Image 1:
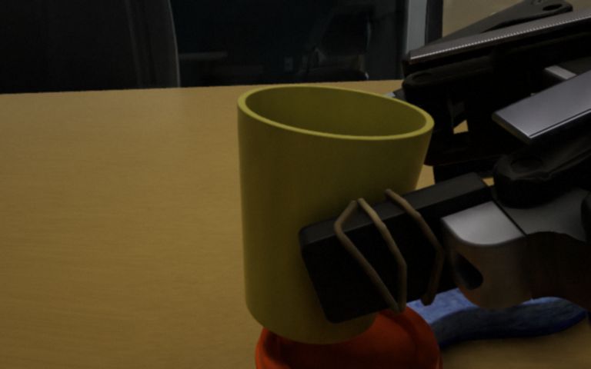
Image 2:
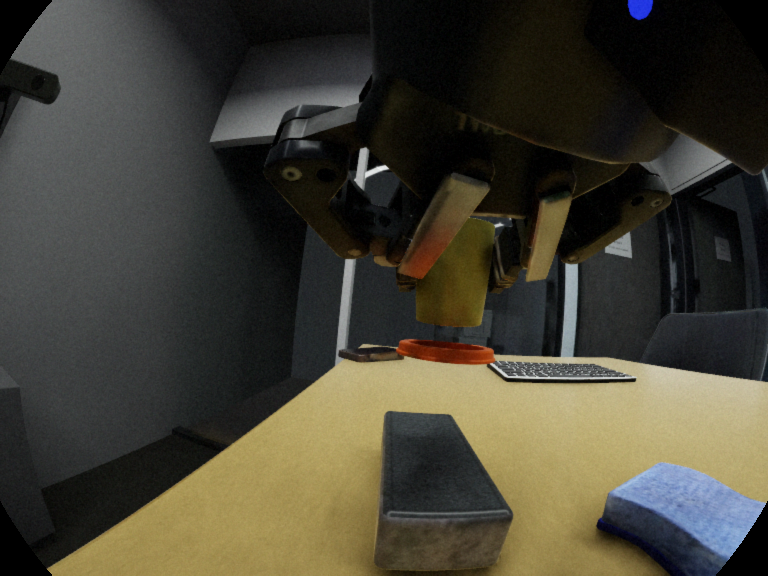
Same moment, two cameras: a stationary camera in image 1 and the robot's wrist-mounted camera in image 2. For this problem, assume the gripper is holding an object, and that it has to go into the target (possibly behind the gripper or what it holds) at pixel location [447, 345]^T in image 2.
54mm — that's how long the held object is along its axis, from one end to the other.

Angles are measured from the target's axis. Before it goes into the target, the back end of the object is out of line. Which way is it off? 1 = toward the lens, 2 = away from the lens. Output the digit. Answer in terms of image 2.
1
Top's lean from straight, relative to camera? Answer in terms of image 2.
6° toward the camera.
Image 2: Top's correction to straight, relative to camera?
6° away from the camera.
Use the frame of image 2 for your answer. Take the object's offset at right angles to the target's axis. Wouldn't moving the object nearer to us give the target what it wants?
Yes
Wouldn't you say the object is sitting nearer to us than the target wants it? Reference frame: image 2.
No
